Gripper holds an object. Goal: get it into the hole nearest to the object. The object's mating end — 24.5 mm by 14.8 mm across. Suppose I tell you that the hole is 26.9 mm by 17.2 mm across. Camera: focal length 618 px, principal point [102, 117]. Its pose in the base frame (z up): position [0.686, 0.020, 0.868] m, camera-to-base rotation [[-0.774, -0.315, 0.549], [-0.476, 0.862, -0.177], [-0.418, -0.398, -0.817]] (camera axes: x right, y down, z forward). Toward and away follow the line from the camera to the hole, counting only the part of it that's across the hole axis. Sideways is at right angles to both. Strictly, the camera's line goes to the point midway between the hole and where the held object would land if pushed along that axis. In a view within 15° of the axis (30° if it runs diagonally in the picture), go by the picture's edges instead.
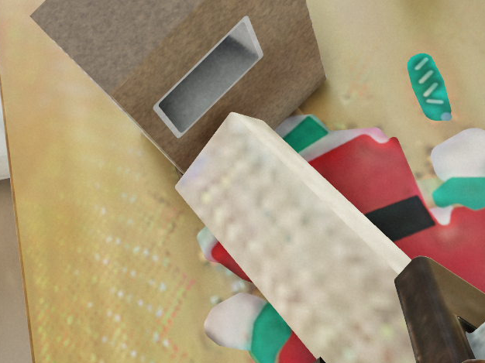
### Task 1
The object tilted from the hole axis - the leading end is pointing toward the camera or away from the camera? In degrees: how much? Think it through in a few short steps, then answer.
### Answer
If it were straight, the object would be seen about 65° from end-on
It's seen about 61° from end-on
Its back end leans 65 - 61 = 4° toward the camera, so its leading end points away from the camera
=> Away, 4 degrees
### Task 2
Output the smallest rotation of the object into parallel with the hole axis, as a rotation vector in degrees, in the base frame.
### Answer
[-1, -3, 4]
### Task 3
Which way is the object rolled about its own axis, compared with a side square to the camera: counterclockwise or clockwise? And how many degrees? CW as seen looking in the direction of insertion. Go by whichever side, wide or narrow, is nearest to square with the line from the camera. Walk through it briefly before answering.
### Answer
Across its leading end, its midline runs from [190, 189] to [247, 114]
Square to the camera, that would run from [181, 186] to [254, 119]
So it's rolled about 20° counterclockwise
=> Counterclockwise, 20 degrees
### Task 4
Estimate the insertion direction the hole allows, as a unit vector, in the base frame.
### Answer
[0.94, -0.34, 0.00]
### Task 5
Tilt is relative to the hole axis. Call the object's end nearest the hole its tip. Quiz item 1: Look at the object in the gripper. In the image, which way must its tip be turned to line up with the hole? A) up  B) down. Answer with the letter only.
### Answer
B
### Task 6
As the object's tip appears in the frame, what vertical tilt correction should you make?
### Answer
Tip tilted down
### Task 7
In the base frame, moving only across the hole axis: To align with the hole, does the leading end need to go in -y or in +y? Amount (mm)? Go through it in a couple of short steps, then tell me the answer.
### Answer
Move down in the image ≈ -12.0 mm, along [0.34, 0.93, -0.12]
Move away from the camera ≈ -14.7 mm, along [-0.04, -0.11, -0.99]
y: -12.0 × 0.93 + -14.7 × -0.11 = -9.5 mm
=> -y, 9.5 mm
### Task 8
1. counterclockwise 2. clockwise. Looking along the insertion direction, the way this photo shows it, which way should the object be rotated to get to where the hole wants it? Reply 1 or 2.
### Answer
2
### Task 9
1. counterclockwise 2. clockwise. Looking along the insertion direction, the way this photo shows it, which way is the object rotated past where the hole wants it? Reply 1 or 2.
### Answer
1
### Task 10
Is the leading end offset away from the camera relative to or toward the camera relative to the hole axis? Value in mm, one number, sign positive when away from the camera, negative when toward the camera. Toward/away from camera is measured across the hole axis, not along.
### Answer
14.7
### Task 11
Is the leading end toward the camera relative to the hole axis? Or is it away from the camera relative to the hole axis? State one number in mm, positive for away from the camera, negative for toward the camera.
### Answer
14.7
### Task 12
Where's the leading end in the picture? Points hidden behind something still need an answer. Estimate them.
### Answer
[218, 153]
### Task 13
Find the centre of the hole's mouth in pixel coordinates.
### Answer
[210, 80]
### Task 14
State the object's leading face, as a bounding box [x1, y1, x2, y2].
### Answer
[172, 110, 263, 191]
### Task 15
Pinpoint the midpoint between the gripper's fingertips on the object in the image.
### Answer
[401, 348]
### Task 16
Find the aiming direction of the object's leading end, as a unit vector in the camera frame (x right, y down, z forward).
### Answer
[-0.49, -0.61, 0.62]
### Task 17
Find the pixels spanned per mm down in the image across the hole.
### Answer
4.3
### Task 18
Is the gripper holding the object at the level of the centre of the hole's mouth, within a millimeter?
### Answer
No
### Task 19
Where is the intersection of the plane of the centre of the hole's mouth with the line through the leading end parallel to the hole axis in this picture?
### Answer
[199, 136]
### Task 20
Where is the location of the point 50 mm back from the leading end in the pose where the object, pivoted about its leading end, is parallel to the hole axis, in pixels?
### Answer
[384, 307]
